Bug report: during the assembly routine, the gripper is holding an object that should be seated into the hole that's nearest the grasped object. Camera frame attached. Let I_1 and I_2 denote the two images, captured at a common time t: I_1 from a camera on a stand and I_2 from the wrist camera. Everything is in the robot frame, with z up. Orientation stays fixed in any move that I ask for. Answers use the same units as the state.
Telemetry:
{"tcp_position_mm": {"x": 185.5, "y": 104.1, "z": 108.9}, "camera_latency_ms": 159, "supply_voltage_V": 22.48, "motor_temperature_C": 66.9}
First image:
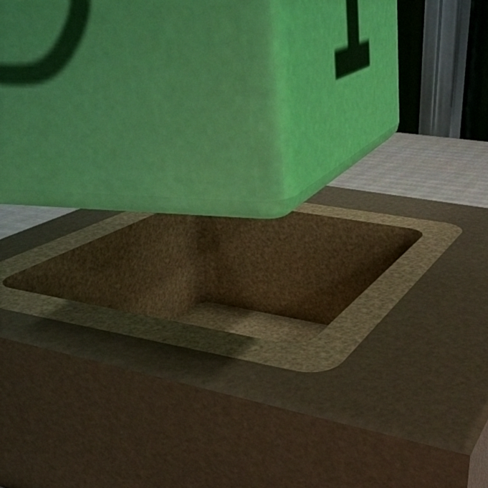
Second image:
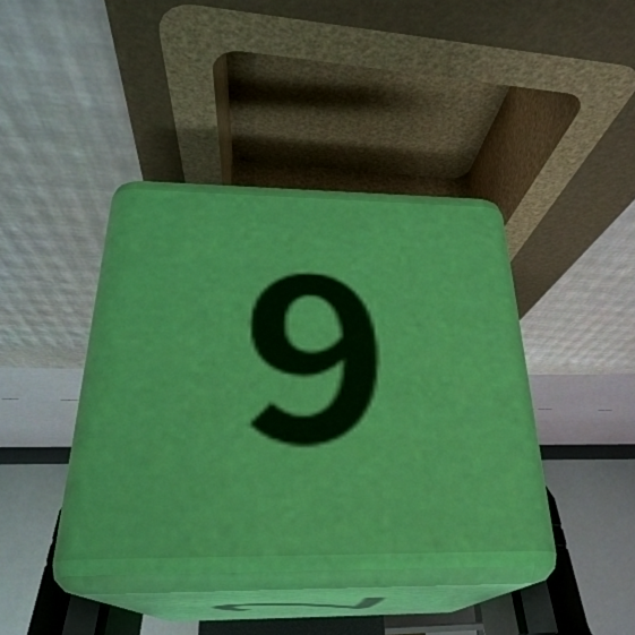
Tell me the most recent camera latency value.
159 ms
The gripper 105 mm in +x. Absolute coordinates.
{"x": 290.5, "y": 104.1, "z": 108.9}
